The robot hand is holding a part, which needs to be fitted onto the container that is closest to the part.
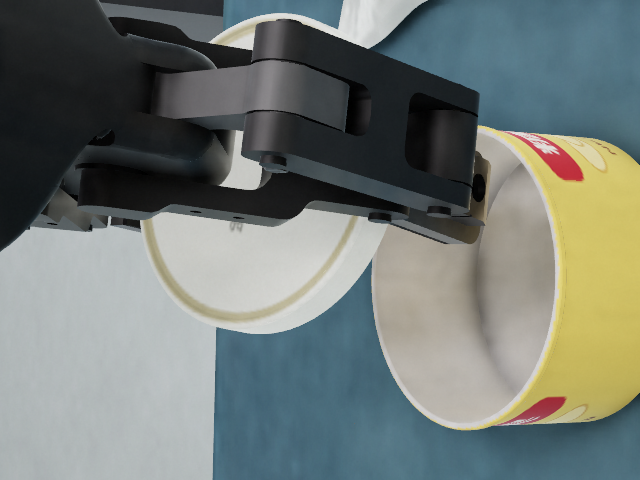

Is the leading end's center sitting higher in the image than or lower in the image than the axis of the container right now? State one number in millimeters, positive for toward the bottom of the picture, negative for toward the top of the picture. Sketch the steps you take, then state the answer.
Leading end at [275, 176], container at [458, 277]
Gap along the axis ≈ 34.5 mm
Pushed straight on, it lands at [393, 183]
Its miss has a component of 90.9 px toward the top of the picture
Scale that way ≈ 4.13 px/mm
Offset = 90.9 / 4.13 = 22.0 mm
Final answer: -22.0
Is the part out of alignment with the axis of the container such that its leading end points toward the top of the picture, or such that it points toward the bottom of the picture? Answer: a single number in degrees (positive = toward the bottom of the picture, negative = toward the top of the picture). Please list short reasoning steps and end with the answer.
Leading end at [275, 176]
10 mm back along its center line: [247, 168]
If it were straight, that would be at [239, 174]
The difference has a component of 6.7 px toward the top of the picture
At about 4.28 px/mm, that's 6.7 / 4.28 = 1.6 mm
Its back end leans asin(1.6 / 10) = 9° that way, so its leading end points toward the bottom of the picture
Final answer: 9
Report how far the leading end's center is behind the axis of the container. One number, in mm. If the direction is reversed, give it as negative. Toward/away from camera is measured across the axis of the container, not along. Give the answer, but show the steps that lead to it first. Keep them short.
Leading end at [275, 176], container at [458, 277]
Gap along the axis ≈ 34.5 mm
Pushed straight on, it lands at [393, 183]
Its miss has a component of 68.1 px away from the viewer
Scale that way ≈ 2.49 px/mm
Offset = 68.1 / 2.49 = 27.3 mm
Final answer: 27.3
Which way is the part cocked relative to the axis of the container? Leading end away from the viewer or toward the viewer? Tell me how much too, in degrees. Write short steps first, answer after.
Leading end at [275, 176]
10 mm back along its center line: [247, 168]
If it were straight, that would be at [239, 174]
The difference has a component of 5.8 px toward the viewer
At about 2.19 px/mm, that's 5.8 / 2.19 = 2.6 mm
Its back end leans asin(2.6 / 10) = 15° that way, so its leading end points away from the viewer
Final answer: 15° away
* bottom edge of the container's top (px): [451, 430]
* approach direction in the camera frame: [0.83, 0.03, 0.55]
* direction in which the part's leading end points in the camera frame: [0.64, 0.17, 0.75]
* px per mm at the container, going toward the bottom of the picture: 4.2
